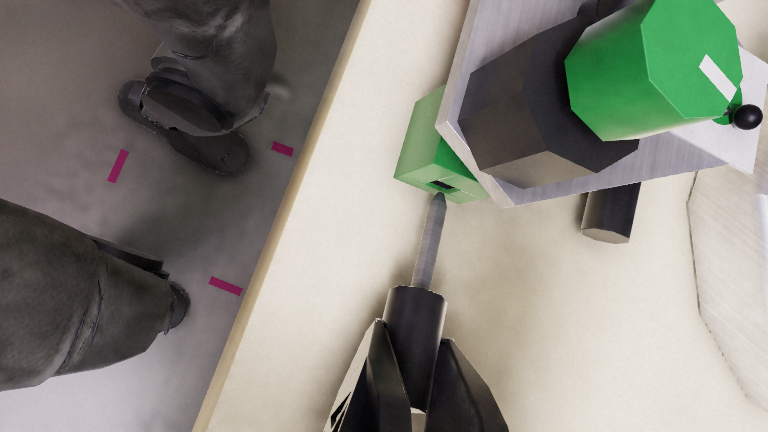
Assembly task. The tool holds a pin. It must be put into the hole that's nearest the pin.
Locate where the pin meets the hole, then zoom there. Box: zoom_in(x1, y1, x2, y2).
zoom_in(360, 160, 490, 290)
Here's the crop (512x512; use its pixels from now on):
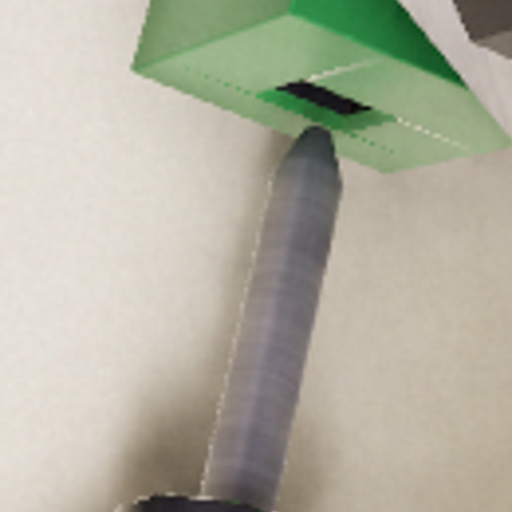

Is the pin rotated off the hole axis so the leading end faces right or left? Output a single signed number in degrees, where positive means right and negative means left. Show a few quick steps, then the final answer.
Leading end at [318, 129]
20 mm back along its center line: [260, 398]
If it were straight, that would be at [239, 405]
The difference has a component of 18.1 px right
At about 15.08 px/mm, that's 18.1 / 15.08 = 1.2 mm
Its back end leans asin(1.2 / 20) = 3° that way, so its leading end points left
Final answer: -3

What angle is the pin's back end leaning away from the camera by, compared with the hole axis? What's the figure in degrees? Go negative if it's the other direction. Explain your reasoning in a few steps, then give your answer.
If it were straight, the pin would be seen about 74° from end-on
It's seen about 65° from end-on
Its back end leans 74 - 65 = 9° toward the camera, so its leading end points away from the camera
Final answer: -9

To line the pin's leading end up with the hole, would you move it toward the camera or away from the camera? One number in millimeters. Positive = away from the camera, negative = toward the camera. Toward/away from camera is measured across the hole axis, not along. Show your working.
Leading end at [318, 129], hole at [325, 103]
Gap along the axis ≈ 2.0 mm
Pushed straight in, it lands at [326, 103]
Its miss has a component of 0.2 px toward the camera
Scale that way ≈ 4.09 px/mm
Offset = 0.2 / 4.09 = 0.0 mm
Final answer: 0.0

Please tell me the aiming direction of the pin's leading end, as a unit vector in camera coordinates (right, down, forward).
[0.23, -0.90, 0.37]

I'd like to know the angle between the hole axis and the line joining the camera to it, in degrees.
74 degrees
